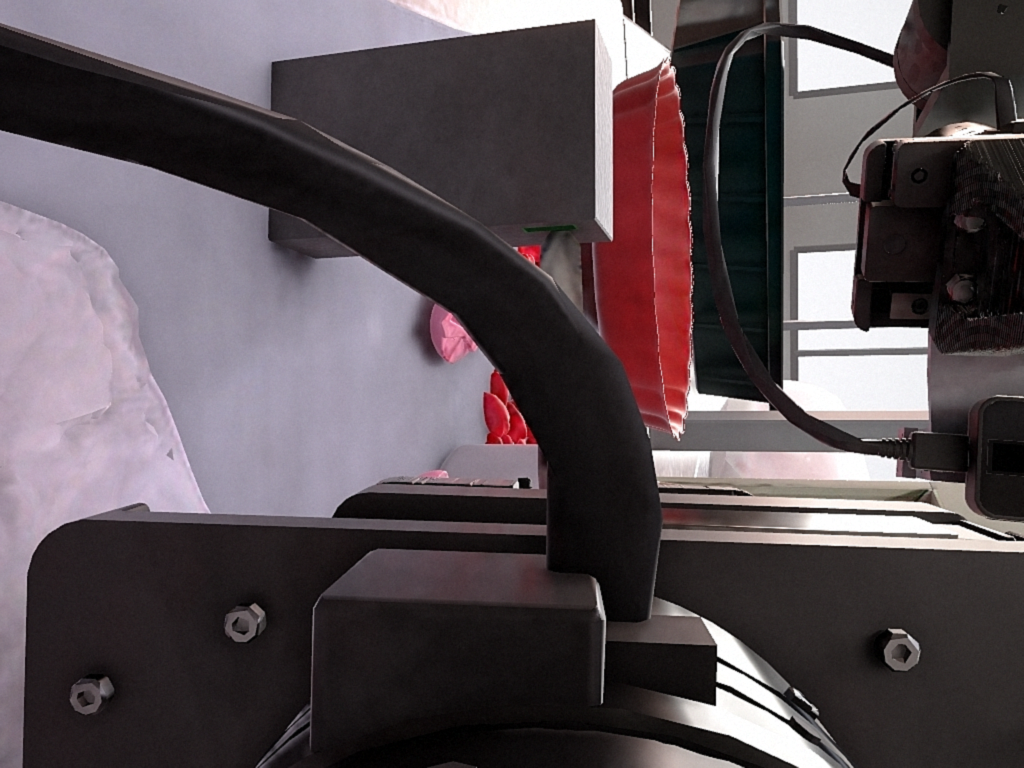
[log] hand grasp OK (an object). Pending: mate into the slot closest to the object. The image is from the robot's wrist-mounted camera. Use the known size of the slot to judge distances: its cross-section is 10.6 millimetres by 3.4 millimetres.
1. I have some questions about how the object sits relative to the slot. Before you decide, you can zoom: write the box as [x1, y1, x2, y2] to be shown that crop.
[480, 160, 620, 300]
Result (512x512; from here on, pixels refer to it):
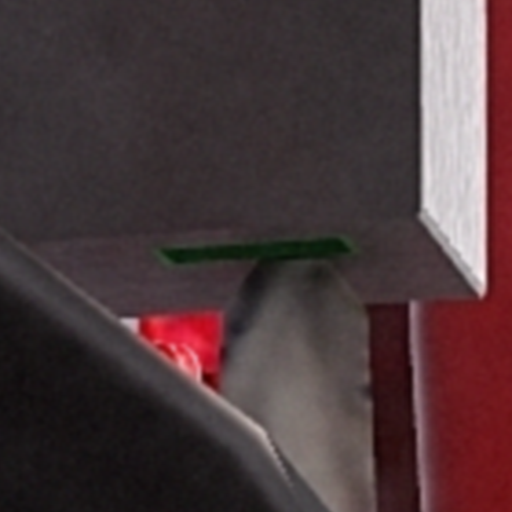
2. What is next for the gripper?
Tilt the object's tail end 2.1 degrees towards the camera, pivoting on its leading end. Roll it 13.4 degrees counterclockwise, as seen from its tail end. Move the object 2 mm left and 1 mm towards the camera. Then push it straight in.
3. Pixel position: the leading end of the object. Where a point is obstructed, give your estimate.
(293, 262)
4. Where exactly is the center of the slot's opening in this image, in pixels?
(255, 251)
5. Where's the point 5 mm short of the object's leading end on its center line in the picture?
(294, 348)
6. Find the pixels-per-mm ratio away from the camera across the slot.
4.2
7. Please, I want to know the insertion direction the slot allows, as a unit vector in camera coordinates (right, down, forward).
[0.00, -1.00, 0.06]
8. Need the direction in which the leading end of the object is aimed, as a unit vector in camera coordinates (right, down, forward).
[-0.01, -1.00, 0.02]
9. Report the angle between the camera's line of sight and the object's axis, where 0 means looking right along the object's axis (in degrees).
78.8 degrees
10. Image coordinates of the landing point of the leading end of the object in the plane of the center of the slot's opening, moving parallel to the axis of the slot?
(293, 256)
